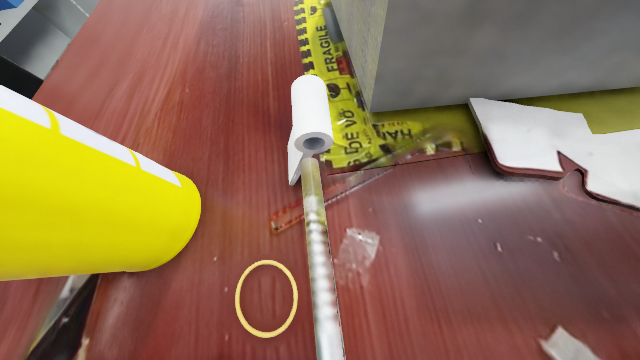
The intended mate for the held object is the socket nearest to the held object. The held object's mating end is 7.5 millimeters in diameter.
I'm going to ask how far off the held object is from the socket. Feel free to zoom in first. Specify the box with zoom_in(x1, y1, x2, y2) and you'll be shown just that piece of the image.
zoom_in(230, 110, 380, 260)
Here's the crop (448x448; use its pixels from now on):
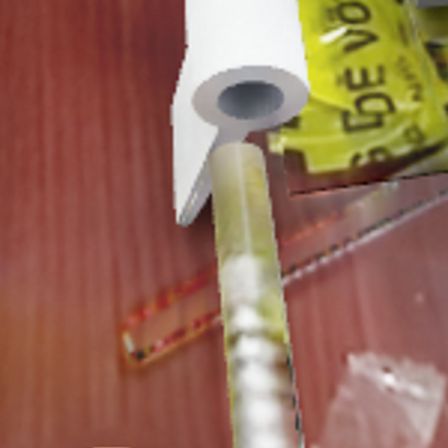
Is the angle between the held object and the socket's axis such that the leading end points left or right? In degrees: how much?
Left, 2°
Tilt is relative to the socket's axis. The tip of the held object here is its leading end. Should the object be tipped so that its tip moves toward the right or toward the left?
Its tip should move toward the right.
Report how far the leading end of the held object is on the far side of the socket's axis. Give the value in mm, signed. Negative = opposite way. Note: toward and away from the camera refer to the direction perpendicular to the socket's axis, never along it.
0
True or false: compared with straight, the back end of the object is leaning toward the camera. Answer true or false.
true
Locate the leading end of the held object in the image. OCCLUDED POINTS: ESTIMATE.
(236, 158)
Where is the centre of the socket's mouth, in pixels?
(250, 101)
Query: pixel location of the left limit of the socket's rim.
(216, 104)
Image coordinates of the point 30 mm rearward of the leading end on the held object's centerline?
(263, 383)
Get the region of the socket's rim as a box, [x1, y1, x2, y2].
[216, 81, 284, 119]
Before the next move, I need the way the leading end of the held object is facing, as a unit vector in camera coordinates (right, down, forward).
[-0.13, -0.87, 0.47]
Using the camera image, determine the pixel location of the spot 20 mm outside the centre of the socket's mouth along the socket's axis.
(263, 232)
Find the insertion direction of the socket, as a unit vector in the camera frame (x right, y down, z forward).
[-0.10, -0.92, 0.37]
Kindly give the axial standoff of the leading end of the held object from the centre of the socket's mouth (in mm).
9 mm
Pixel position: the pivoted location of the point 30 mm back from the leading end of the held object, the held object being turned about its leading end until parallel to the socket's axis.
(255, 388)
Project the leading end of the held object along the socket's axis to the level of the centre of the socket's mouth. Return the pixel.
(231, 101)
